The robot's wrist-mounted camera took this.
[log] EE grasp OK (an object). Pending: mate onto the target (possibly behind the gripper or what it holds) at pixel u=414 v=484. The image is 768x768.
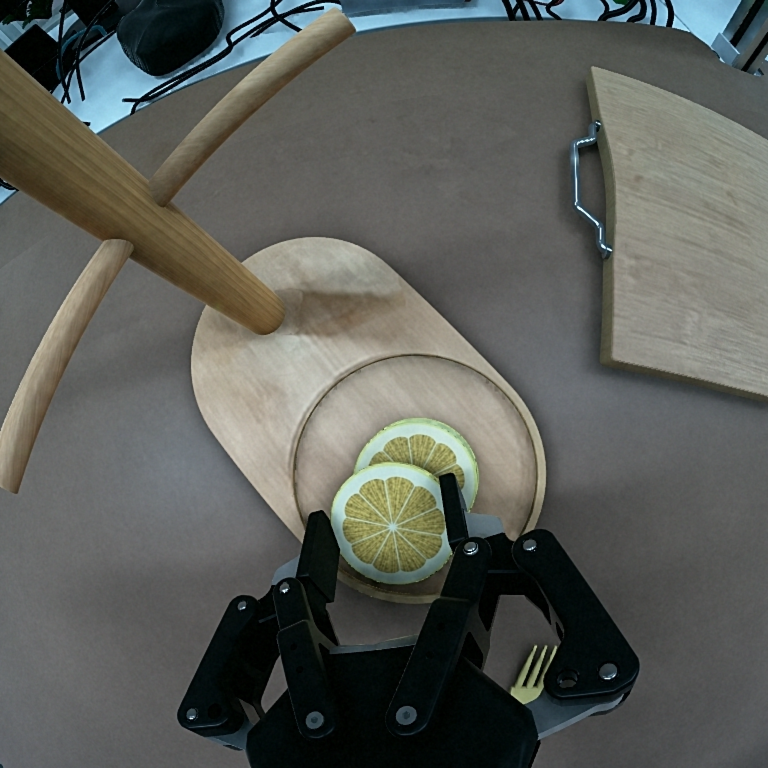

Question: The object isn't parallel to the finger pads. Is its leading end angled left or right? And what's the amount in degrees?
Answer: 0°
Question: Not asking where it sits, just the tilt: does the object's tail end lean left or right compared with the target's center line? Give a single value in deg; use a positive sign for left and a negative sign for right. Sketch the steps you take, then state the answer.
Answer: Leading end at x=394, y=524
10 mm back along its center line: x=390, y=531
If it were straight, that would be at x=392, y=529
The difference has a component of 2.1 px left
At about 2.35 px/mm, that's 2.1 / 2.35 = 0.9 mm
Its tail end leans asin(0.9 / 10) = 5° that way, so its leading end points right
Answer: 5
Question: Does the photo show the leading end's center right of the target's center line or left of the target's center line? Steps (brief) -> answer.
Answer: Leading end at x=394, y=524, target at x=414, y=484
Gap along the axis ≈ 6.7 mm
Pushed straight on, it lands at x=395, y=521
Its miss has a component of 19.0 px left
Scale that way ≈ 2.16 px/mm
Offset = 19.0 / 2.16 = 8.8 mm
Answer: Left
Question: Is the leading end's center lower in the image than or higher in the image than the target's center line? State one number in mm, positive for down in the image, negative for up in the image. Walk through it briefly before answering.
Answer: Leading end at x=394, y=524, target at x=414, y=484
Gap along the axis ≈ 6.7 mm
Pushed straight on, it lands at x=395, y=521
Its miss has a component of 37.2 px down in the image
Scale that way ≈ 2.1 px/mm
Offset = 37.2 / 2.1 = 17.7 mm
Answer: 17.7
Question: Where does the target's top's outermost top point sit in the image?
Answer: x=414, y=420
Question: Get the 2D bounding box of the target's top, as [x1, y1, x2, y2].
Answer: [352, 421, 476, 544]
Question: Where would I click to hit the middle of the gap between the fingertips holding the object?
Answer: x=386, y=502
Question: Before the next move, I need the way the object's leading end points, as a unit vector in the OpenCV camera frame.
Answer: [0.20, 0.02, 0.98]
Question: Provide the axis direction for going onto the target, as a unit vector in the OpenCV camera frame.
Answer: [0.11, 0.13, 0.99]
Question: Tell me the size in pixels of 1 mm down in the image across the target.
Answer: 2.1
